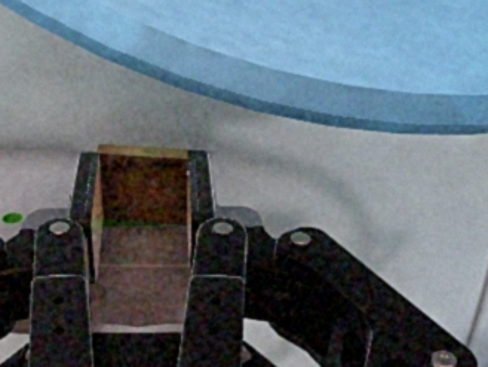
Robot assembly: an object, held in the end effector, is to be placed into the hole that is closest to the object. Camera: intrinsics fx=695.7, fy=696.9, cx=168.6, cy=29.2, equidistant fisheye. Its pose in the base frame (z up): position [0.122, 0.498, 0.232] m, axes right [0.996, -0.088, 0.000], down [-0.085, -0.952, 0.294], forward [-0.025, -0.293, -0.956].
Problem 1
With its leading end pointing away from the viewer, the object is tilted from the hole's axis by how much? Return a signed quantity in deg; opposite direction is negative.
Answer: +3.9

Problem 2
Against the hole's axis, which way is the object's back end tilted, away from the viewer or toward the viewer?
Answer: Toward

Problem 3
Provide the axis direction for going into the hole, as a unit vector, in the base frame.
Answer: [-0.08, -1.00, 0.00]

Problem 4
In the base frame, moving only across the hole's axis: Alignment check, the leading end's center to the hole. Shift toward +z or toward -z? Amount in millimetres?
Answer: 0.0 mm

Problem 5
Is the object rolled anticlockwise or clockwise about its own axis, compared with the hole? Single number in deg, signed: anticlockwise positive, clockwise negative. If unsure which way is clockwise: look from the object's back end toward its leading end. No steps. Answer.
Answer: -5.9

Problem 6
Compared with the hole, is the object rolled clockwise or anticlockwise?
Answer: Clockwise

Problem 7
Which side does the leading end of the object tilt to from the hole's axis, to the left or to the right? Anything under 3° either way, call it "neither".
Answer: neither

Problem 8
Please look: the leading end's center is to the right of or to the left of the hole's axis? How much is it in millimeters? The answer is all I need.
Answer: 0.4 mm left

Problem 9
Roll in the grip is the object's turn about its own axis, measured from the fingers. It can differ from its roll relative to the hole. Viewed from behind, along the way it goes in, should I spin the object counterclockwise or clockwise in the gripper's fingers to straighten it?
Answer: counterclockwise

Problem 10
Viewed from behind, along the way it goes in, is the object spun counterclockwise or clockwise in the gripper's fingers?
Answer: clockwise

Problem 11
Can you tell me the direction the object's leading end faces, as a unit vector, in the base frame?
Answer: [-0.09, -0.99, -0.07]

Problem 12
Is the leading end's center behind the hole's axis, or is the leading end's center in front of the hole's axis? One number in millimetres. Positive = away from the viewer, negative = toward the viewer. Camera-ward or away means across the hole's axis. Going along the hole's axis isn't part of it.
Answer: 0.0

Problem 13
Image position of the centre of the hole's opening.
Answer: (147, 220)

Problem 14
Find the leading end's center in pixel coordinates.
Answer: (145, 217)

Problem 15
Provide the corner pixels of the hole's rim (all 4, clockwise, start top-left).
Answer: (101, 214), (193, 214), (193, 225), (99, 225)

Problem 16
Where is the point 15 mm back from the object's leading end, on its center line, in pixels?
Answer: (145, 177)

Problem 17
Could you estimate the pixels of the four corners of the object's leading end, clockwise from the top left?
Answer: (102, 208), (191, 215), (190, 225), (99, 219)

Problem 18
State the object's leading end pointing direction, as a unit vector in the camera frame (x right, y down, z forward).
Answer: [0.00, 0.93, 0.36]

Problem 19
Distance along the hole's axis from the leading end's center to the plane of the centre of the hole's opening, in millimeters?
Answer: 1.1 mm

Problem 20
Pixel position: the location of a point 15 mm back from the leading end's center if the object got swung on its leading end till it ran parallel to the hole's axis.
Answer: (144, 175)

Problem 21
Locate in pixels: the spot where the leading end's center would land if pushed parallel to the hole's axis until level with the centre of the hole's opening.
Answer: (145, 220)
